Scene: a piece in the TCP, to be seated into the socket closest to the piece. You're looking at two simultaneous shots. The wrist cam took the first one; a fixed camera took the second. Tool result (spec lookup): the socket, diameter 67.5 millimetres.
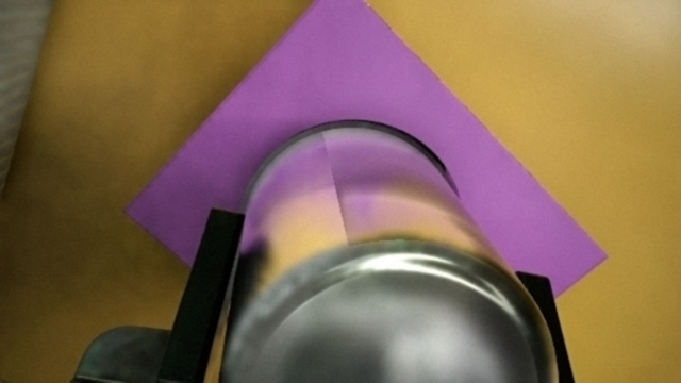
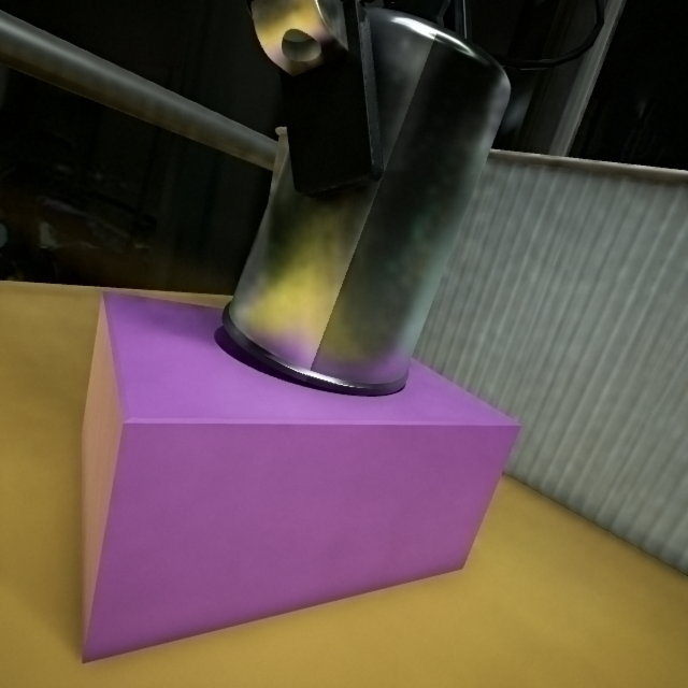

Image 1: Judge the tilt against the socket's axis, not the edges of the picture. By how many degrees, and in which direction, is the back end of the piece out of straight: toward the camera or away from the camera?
6.6°, toward the camera

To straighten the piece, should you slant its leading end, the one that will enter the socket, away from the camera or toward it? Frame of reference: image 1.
toward

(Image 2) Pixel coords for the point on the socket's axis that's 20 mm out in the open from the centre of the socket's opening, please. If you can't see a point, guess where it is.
(327, 299)

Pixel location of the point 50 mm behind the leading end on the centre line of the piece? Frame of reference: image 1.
(366, 298)

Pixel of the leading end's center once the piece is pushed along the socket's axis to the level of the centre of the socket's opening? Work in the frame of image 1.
(350, 226)

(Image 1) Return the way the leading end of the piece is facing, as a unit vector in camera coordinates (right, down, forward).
[-0.05, -0.22, 0.97]

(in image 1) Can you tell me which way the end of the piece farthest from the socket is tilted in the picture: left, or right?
Right

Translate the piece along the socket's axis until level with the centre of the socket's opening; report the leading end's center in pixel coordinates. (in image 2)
(314, 353)

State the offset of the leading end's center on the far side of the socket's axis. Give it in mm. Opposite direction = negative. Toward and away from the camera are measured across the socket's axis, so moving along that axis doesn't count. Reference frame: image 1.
-0.4

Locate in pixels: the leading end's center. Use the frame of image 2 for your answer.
(318, 341)

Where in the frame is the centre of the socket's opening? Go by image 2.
(312, 353)

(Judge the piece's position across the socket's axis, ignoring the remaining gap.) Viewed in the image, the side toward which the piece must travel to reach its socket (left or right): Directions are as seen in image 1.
Right

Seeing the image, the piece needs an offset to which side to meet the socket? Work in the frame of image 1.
The right

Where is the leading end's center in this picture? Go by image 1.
(350, 232)

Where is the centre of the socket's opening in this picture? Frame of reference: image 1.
(352, 227)

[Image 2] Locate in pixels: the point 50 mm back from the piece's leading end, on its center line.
(371, 199)

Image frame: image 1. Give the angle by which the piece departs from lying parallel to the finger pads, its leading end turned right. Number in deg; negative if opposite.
0.1

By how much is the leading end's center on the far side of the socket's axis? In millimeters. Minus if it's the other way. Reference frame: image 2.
0.7

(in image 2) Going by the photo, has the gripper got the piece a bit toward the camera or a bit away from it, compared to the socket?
A bit away from the camera, 0.7 mm.

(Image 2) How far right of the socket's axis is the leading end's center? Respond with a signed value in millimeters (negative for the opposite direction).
0.6

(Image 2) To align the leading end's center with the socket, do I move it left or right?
Left
